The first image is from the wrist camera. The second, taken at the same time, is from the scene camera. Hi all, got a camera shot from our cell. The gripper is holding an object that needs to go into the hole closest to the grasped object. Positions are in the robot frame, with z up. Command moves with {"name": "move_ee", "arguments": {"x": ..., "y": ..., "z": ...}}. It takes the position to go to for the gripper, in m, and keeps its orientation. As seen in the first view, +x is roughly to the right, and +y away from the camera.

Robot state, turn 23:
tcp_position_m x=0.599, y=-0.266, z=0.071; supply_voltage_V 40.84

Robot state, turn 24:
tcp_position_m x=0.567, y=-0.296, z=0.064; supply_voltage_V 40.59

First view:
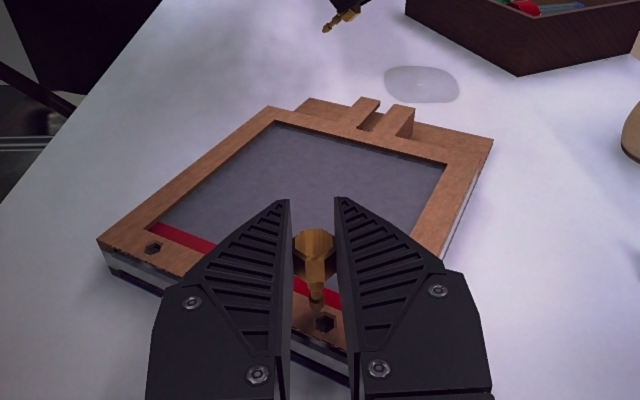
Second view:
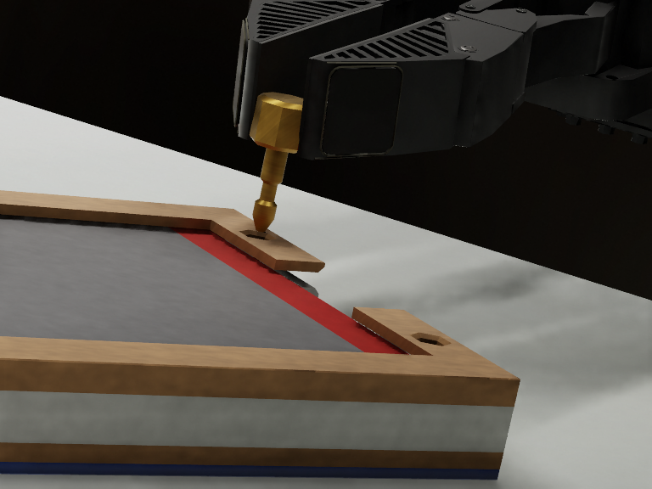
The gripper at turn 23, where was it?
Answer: x=0.599, y=-0.266, z=0.071

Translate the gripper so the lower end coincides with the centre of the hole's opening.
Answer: {"name": "move_ee", "arguments": {"x": 0.570, "y": -0.300, "z": 0.062}}
